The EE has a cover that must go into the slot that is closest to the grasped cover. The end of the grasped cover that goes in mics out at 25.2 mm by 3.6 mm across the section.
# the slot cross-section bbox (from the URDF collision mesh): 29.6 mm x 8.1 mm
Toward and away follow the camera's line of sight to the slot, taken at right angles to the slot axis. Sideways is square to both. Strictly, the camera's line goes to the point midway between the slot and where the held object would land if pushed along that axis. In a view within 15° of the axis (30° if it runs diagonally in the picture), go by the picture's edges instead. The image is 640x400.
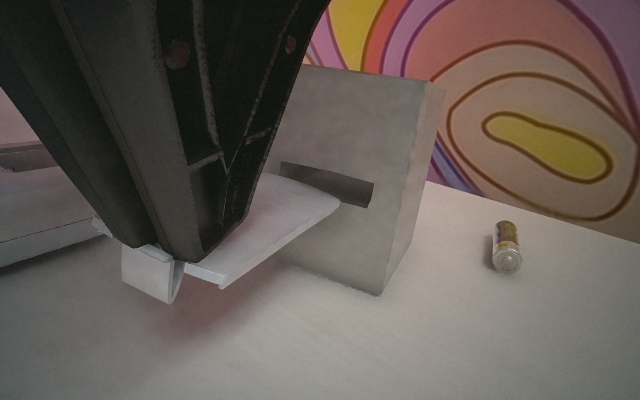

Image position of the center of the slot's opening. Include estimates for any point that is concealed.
[323, 183]
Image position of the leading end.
[304, 187]
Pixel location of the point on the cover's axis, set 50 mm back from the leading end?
[199, 231]
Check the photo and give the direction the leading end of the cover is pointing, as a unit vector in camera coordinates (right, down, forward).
[0.33, -0.18, 0.93]
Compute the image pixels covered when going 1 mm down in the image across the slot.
3.4
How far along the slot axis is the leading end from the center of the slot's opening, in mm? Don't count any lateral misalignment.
1.6 mm
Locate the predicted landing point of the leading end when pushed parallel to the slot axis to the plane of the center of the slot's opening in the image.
[306, 186]
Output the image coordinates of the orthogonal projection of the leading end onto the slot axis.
[321, 184]
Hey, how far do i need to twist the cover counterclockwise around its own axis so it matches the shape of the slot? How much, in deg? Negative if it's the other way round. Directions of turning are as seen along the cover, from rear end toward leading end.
6.4
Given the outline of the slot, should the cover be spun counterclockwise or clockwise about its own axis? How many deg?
Counterclockwise, 6.4 degrees
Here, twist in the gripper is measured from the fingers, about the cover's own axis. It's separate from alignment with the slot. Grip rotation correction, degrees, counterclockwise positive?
+4.7°
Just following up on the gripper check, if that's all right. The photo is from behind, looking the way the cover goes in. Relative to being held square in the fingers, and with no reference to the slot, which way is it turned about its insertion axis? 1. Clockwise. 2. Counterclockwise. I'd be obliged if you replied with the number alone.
1
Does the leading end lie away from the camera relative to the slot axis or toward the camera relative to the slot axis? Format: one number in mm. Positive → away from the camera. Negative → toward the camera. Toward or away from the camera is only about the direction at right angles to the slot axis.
5.6
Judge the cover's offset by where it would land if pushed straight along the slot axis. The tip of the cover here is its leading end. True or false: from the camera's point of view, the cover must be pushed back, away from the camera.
False
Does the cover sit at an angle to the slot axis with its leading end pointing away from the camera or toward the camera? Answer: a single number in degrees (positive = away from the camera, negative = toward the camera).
3.7
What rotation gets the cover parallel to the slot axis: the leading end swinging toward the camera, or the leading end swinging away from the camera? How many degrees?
Toward, 3.7 degrees
